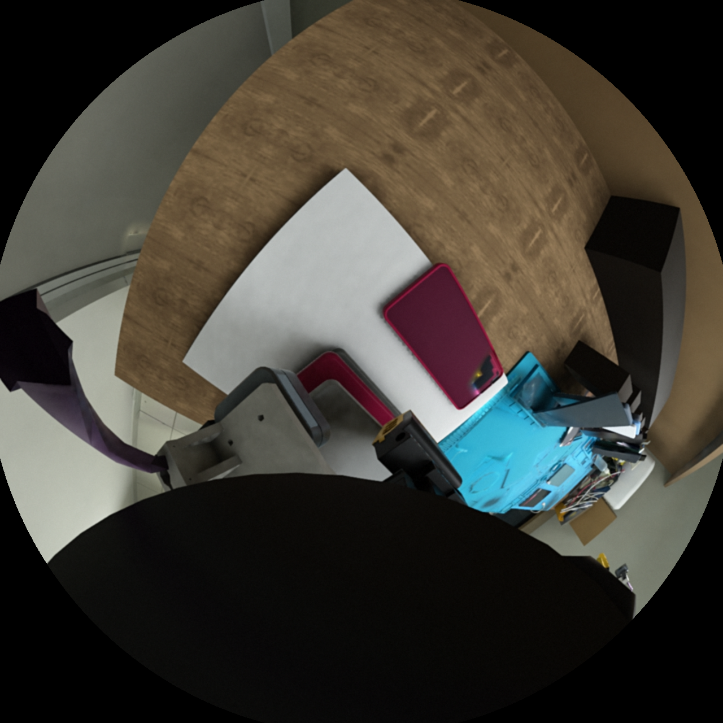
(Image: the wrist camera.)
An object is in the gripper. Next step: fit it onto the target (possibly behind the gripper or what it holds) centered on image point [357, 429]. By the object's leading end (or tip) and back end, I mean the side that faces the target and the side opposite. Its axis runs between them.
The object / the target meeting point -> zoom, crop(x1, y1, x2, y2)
crop(230, 270, 530, 570)
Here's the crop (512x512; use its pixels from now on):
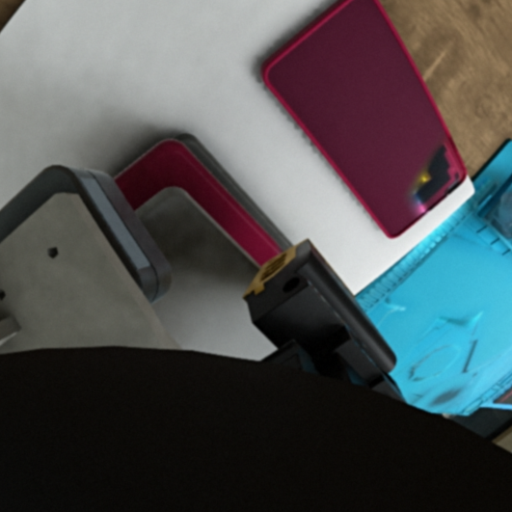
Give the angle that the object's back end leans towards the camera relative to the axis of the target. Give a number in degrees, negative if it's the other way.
0
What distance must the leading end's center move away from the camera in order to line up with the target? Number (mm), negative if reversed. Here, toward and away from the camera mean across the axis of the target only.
8
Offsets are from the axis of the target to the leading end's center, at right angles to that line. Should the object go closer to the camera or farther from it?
Farther
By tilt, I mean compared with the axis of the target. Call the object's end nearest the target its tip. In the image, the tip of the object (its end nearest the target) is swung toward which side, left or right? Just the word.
left
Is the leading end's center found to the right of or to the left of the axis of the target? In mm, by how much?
left, 8 mm
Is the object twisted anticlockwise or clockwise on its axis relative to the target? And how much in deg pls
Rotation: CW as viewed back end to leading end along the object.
clockwise, 1 degree
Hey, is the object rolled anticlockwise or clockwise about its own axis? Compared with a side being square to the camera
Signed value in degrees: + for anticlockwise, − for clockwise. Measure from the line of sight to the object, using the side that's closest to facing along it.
24
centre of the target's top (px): (217, 271)
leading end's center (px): (210, 312)
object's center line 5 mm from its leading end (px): (213, 320)
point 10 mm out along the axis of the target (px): (220, 284)
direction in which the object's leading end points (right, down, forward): [-0.26, -0.45, 0.85]
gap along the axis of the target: 35 mm
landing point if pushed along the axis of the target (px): (201, 264)
